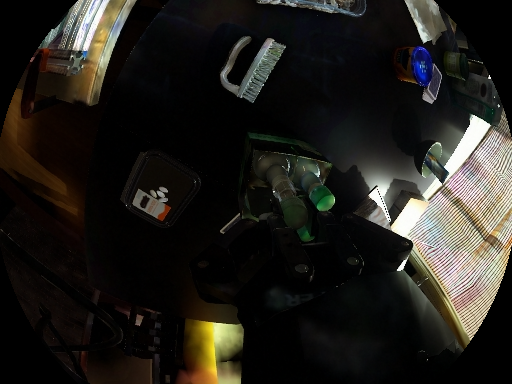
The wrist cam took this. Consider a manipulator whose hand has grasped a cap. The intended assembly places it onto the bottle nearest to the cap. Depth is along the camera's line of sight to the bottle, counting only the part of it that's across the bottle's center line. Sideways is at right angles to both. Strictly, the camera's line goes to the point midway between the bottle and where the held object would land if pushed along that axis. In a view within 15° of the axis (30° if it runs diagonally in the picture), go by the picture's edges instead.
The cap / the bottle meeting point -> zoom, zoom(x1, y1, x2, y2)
zoom(240, 160, 340, 260)
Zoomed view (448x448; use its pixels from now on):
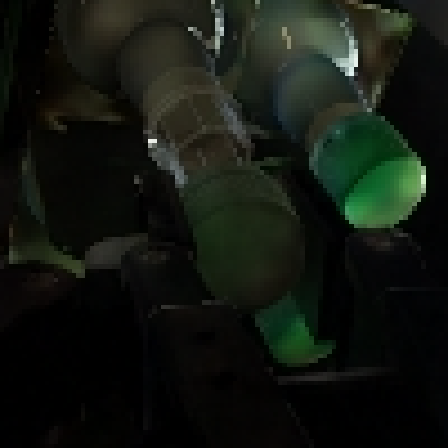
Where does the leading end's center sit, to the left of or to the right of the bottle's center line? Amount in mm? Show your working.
Leading end at x=227, y=216, bottle at x=211, y=162
Gap along the axis ≈ 17.8 mm
Pushed straight on, it lands at x=203, y=166
Its miss has a component of 9.2 px to the left
Scale that way ≈ 4.4 px/mm
Offset = 9.2 / 4.4 = 2.1 mm
Answer: 2.1 mm left
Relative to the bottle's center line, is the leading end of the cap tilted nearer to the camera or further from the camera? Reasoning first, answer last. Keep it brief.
Leading end at x=227, y=216
20 mm back along its center line: x=246, y=261
If it were straight, that would be at x=257, y=282
The difference has a component of 20.5 px nearer to the camera
At about 3.37 px/mm, that's 20.5 / 3.37 = 6.1 mm
Its back end leans asin(6.1 / 20) = 18° that way, so its leading end points further from the camera
Answer: Further
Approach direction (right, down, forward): [-0.16, -0.57, 0.80]
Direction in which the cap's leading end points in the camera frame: [-0.01, -0.34, 0.94]
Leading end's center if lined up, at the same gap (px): x=236, y=212
